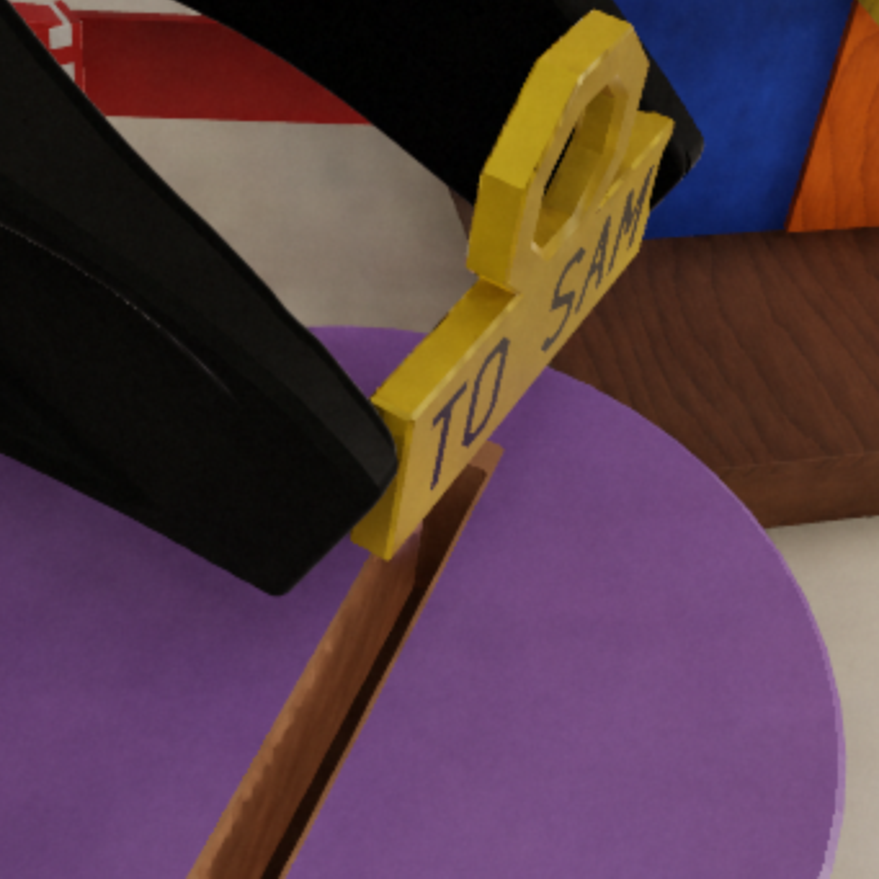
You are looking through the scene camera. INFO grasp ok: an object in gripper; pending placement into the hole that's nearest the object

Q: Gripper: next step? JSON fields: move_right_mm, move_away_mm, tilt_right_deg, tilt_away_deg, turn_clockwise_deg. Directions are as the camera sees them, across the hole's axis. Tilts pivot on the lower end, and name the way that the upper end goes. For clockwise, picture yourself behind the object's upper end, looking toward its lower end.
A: {"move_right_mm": -10.2, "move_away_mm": -17.4, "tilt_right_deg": -2, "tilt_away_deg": 0, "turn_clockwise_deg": -8}

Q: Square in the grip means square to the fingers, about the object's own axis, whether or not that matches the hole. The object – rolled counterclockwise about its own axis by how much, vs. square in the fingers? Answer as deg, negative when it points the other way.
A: 0.5
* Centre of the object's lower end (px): (509, 380)
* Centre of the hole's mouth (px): (360, 647)
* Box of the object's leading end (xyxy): [346, 237, 638, 564]
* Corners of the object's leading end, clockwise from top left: (604, 237), (638, 252), (387, 564), (346, 541)
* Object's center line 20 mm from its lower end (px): (547, 212)
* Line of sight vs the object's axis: 46.3 degrees
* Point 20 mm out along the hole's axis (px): (375, 503)
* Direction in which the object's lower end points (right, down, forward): [-0.12, 0.76, 0.64]
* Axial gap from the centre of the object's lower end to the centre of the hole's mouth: 20 mm
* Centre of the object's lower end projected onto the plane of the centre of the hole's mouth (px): (484, 521)
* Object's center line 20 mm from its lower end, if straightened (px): (539, 210)
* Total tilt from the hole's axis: 2.0 degrees
